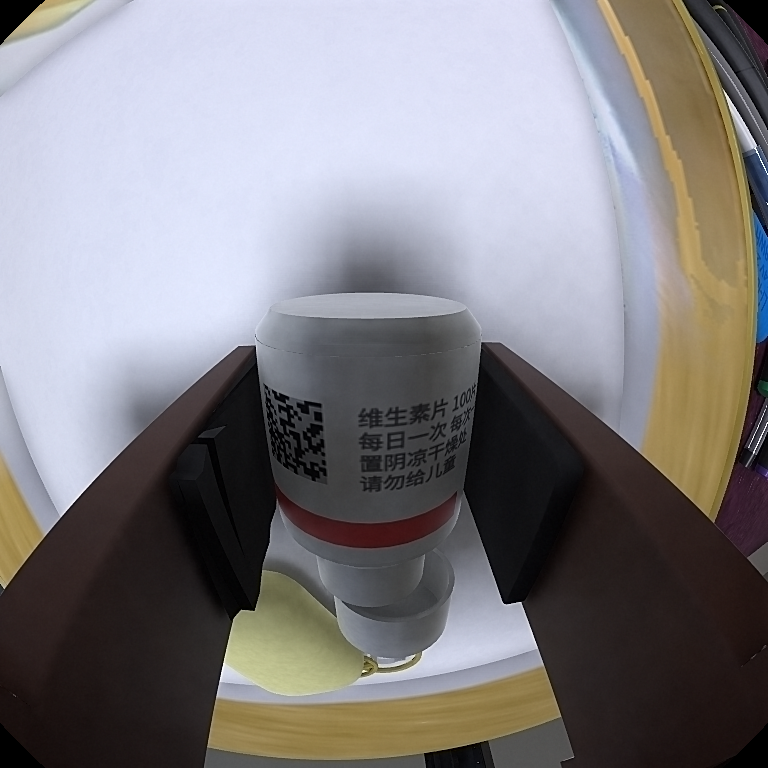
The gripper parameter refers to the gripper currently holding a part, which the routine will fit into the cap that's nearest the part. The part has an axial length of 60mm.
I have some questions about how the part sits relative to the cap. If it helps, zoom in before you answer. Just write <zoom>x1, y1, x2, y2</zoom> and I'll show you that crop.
<zoom>180, 290, 640, 750</zoom>
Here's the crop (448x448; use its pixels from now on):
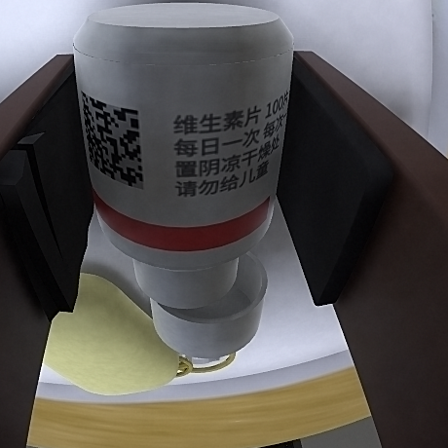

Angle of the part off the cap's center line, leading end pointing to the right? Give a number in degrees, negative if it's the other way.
-0.3

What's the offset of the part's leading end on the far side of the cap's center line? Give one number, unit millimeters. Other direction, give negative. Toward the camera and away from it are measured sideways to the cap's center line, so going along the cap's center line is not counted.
-1.2

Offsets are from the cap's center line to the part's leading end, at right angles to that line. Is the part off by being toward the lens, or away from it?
Toward the lens, 1.2 mm.

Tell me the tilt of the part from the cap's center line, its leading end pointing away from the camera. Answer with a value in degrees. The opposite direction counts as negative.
4.1

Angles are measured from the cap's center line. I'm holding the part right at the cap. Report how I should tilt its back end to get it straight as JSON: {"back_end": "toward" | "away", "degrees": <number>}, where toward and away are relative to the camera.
{"back_end": "away", "degrees": 4.1}

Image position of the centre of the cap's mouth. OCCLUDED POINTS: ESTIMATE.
[207, 277]

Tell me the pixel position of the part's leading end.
[185, 268]

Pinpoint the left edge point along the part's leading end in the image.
[135, 265]

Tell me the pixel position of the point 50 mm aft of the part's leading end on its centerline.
[183, 68]

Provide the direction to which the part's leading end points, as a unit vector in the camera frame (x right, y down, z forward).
[-0.01, 0.94, 0.35]

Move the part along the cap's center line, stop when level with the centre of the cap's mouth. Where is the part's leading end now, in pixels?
[186, 280]
